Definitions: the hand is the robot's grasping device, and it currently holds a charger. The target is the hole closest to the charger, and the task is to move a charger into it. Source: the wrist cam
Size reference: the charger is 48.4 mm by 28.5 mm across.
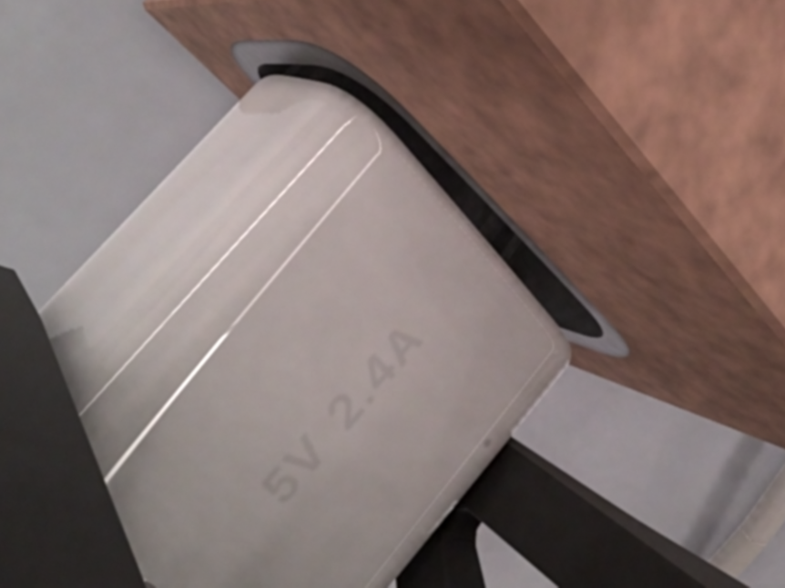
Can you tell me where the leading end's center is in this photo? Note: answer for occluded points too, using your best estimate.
x=426, y=215

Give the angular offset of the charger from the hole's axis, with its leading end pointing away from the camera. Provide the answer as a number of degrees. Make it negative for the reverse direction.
-1

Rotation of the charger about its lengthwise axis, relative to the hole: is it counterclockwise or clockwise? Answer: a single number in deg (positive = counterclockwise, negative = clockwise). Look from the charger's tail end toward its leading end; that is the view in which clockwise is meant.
-1

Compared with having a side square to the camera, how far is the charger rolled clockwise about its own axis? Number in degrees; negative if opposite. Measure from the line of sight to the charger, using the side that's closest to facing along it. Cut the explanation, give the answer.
30

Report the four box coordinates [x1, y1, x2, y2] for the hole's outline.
[260, 63, 603, 337]

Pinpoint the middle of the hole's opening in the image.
x=431, y=206

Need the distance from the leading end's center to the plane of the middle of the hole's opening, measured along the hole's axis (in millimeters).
2.0 mm

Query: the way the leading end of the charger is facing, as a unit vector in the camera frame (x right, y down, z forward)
[0.65, -0.74, 0.20]

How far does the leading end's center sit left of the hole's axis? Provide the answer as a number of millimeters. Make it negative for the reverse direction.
-0.1

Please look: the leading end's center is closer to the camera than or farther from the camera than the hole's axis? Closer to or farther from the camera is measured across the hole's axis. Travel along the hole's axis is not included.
Closer

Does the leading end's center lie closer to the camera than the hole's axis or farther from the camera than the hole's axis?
Closer

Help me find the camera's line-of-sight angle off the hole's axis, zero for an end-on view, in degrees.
75°

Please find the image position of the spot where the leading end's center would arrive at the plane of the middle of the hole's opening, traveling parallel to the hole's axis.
x=435, y=201
